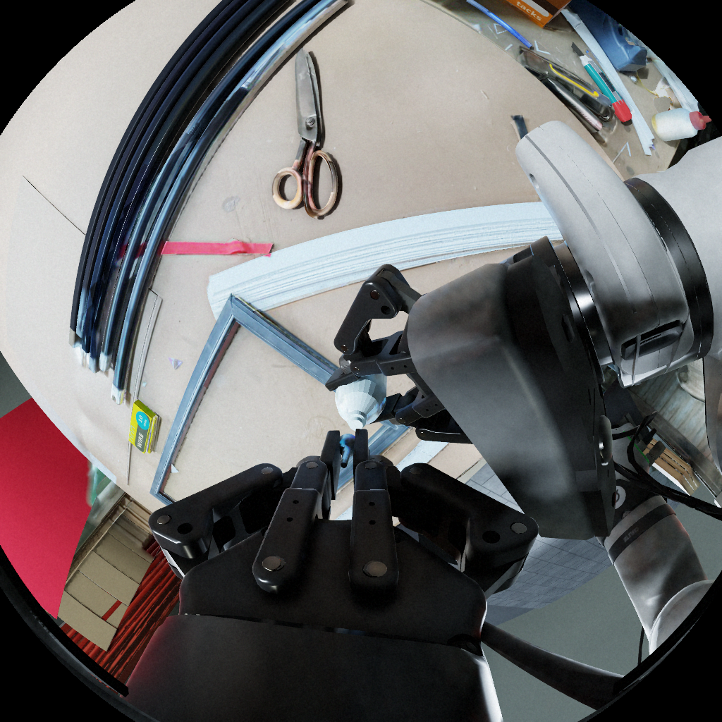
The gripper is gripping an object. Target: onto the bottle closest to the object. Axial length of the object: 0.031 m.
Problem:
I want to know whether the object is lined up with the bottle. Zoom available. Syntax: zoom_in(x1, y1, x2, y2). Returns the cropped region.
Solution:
zoom_in(260, 380, 410, 530)
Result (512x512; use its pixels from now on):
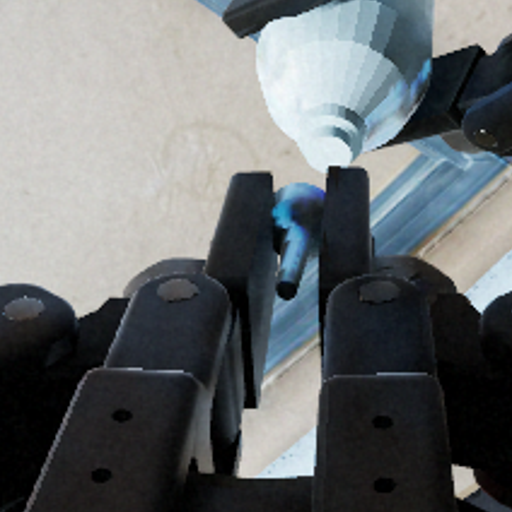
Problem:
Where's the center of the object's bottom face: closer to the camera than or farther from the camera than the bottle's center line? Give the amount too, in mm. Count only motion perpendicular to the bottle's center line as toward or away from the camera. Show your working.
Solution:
Leading end at x=301, y=219, bottle at x=328, y=155
Gap along the axis ≈ 28.2 mm
Pushed straight on, it lands at x=315, y=126
Its miss has a component of 26.7 px closer to the camera
Scale that way ≈ 4.19 px/mm
Offset = 26.7 / 4.19 = 6.4 mm
Final answer: 6.4 mm closer
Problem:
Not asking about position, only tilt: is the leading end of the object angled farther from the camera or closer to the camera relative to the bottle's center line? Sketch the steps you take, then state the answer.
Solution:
If it were straight, the object would be seen about 40° from end-on
It's seen about 18° from end-on
Its back end leans 40 - 18 = 22° closer to the camera, so its leading end points farther from the camera
Final answer: farther
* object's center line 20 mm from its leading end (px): x=290, y=259
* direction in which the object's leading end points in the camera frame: [0.04, -0.02, 1.00]
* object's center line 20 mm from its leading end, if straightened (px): x=288, y=301
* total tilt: 22°
